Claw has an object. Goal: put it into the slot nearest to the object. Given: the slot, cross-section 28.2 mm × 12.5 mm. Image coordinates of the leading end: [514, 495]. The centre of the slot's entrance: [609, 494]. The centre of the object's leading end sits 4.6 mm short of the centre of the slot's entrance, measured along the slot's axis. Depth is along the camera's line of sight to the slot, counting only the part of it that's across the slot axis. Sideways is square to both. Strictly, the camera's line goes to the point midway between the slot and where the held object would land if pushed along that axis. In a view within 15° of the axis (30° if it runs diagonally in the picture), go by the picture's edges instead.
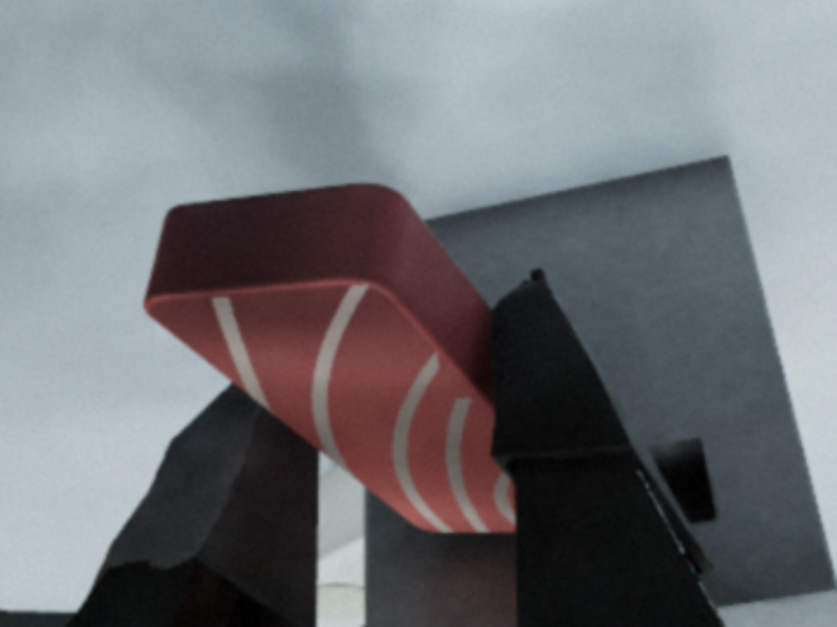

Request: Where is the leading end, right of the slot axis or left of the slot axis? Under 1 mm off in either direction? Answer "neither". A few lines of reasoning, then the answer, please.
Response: Leading end at [514, 495], slot at [609, 494]
Gap along the axis ≈ 4.6 mm
Pushed straight in, it lands at [521, 509]
Its miss has a component of 85.6 px left
Scale that way ≈ 7.04 px/mm
Offset = 85.6 / 7.04 = 12.2 mm
Answer: Left

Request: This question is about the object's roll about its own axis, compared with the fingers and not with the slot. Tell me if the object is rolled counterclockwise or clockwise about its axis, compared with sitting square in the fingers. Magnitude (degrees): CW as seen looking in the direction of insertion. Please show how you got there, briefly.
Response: Across its leading end, its midline runs from [511, 533] to [516, 459]
Square in the fingers, that would run from [517, 533] to [510, 459]
So it's rolled about 10° clockwise
Answer: 10° clockwise

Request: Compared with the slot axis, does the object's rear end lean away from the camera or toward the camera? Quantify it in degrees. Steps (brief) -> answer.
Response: Leading end at [514, 495]
50 mm back along its center line: [368, 349]
If it were straight, that would be at [408, 301]
The difference has a component of 22.9 px toward the camera
At about 7.25 px/mm, that's 22.9 / 7.25 = 3.2 mm
Its rear end leans asin(3.2 / 50) = 4° that way, so its leading end points away from the camera
Answer: 4° toward

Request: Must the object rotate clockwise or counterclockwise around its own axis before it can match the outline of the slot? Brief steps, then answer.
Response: Across its leading end, its midline runs from [511, 533] to [516, 459]
Matched to the slot, that would run from [518, 533] to [510, 460]
So it's rolled about 11° clockwise
Answer: Counterclockwise

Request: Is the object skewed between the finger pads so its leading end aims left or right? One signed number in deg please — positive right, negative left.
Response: 1
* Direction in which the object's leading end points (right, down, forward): [0.36, 0.51, 0.78]
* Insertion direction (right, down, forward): [0.27, 0.61, 0.74]
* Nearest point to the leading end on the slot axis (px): [603, 479]
